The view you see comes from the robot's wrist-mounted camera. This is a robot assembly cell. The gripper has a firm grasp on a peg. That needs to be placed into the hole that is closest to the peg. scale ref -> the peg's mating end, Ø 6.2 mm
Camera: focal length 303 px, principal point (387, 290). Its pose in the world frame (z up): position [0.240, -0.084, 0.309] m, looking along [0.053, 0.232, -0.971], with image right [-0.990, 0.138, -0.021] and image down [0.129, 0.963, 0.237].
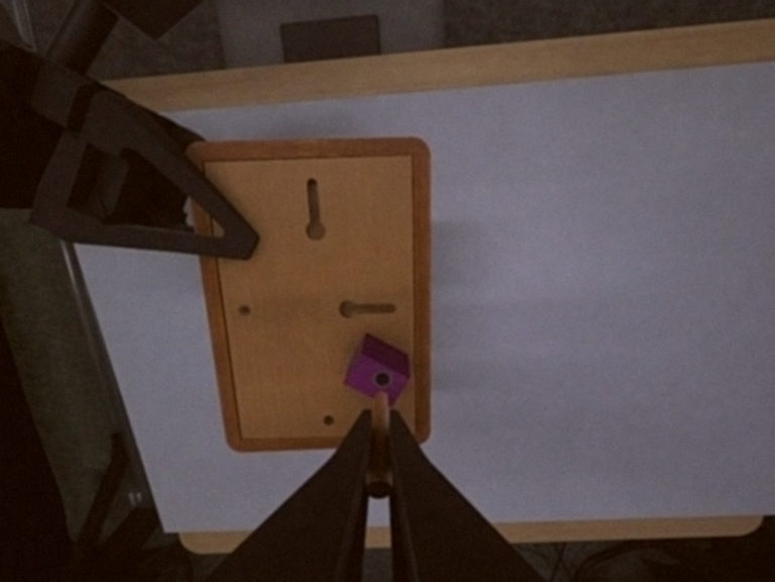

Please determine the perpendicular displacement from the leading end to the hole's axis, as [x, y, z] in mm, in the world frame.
[0.4, 2.0, 0.0]

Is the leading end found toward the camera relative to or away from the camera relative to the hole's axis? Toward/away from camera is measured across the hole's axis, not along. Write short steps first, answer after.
Leading end at (381, 396), hole at (382, 379)
Gap along the axis ≈ 17.1 mm
Pushed straight in, it lands at (382, 375)
Its miss has a component of 3.9 px toward the camera
Scale that way ≈ 1.94 px/mm
Offset = 3.9 / 1.94 = 2.0 mm
So: Toward

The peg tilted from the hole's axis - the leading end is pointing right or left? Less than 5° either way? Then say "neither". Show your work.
Leading end at (381, 396)
30 mm back along its center line: (379, 458)
If it were straight, that would be at (377, 451)
The difference has a component of 2.8 px right
At about 3.16 px/mm, that's 2.8 / 3.16 = 0.9 mm
Its back end leans asin(0.9 / 30) = 2° that way, so its leading end points left
So: neither

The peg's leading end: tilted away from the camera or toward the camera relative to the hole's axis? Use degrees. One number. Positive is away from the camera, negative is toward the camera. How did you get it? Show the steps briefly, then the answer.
Leading end at (381, 396)
30 mm back along its center line: (379, 458)
If it were straight, that would be at (377, 451)
The difference has a component of 6.6 px away from the camera
At about 2.67 px/mm, that's 6.6 / 2.67 = 2.5 mm
Its back end leans asin(2.5 / 30) = 5° that way, so its leading end points toward the camera
So: -5

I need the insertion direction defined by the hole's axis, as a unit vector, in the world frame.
[0.00, 0.00, -1.00]
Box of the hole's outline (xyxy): [375, 372, 390, 386]
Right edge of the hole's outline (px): (390, 379)
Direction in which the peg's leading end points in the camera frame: [0.00, -0.32, 0.95]
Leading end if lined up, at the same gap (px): (381, 400)
